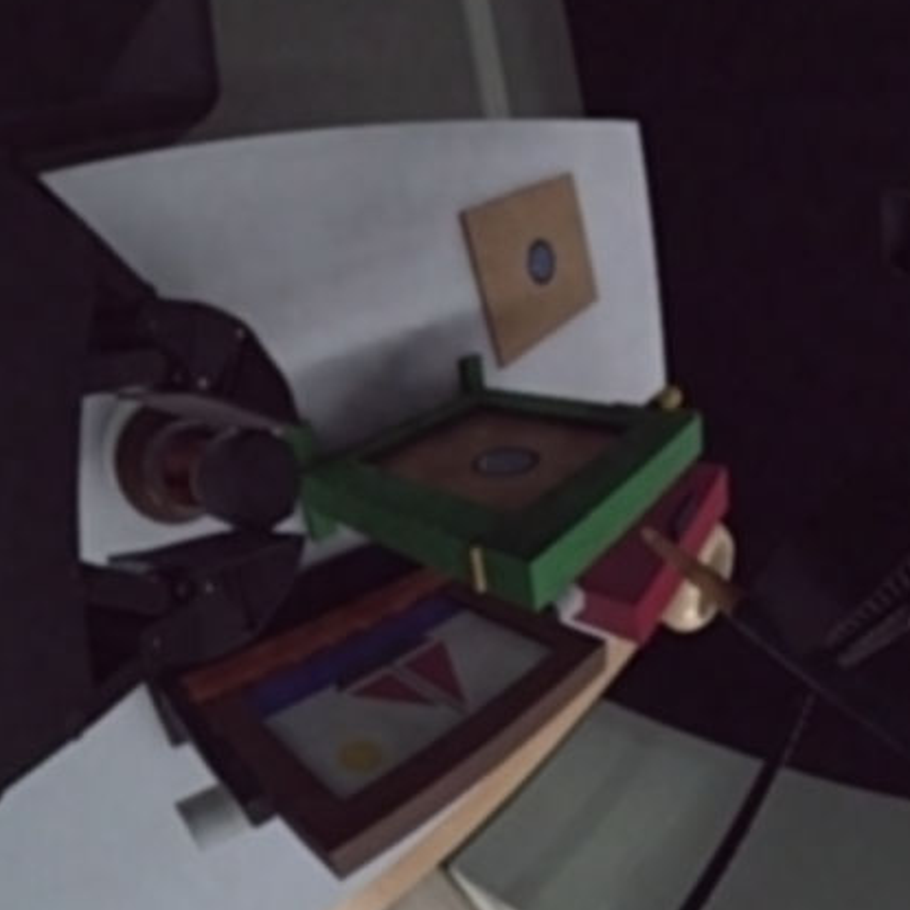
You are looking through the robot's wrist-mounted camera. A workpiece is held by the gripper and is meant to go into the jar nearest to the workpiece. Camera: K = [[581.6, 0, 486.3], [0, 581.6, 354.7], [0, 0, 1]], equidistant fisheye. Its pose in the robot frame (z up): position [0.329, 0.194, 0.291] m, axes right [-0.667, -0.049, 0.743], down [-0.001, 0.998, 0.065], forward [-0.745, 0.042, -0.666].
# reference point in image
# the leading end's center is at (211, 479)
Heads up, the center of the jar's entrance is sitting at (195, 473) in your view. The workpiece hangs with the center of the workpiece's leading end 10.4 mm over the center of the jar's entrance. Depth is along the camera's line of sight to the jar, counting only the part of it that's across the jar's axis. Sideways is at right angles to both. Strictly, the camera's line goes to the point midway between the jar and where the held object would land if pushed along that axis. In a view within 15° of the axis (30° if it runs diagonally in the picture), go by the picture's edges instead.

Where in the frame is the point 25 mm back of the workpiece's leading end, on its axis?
(260, 480)

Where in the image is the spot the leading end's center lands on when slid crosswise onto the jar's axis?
(205, 480)

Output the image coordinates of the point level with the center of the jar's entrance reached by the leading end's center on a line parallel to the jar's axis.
(201, 472)

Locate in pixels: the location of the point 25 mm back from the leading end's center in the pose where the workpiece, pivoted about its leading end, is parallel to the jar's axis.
(241, 498)

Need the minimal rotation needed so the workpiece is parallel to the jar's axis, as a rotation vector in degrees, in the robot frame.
[-11, 18, 0]

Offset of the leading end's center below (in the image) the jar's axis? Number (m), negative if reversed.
-0.002

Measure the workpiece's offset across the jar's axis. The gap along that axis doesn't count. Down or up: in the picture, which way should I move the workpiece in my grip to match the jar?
down

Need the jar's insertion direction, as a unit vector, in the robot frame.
[0.00, 0.00, -1.00]

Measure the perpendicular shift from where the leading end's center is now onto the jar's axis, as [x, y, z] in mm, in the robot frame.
[2.3, 0.1, 0.0]

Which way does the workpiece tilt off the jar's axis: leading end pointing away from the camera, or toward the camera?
Toward

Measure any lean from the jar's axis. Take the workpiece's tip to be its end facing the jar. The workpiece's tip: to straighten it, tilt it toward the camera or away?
Away, by 7.9°.

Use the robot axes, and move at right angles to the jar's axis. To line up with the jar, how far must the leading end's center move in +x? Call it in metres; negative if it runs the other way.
0.002

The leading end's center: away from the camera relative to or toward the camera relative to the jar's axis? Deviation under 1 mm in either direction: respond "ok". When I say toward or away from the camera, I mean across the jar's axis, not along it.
Away

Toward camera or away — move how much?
2 mm toward the camera.

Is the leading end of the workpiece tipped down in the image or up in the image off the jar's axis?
Down

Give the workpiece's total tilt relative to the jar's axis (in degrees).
21.1°
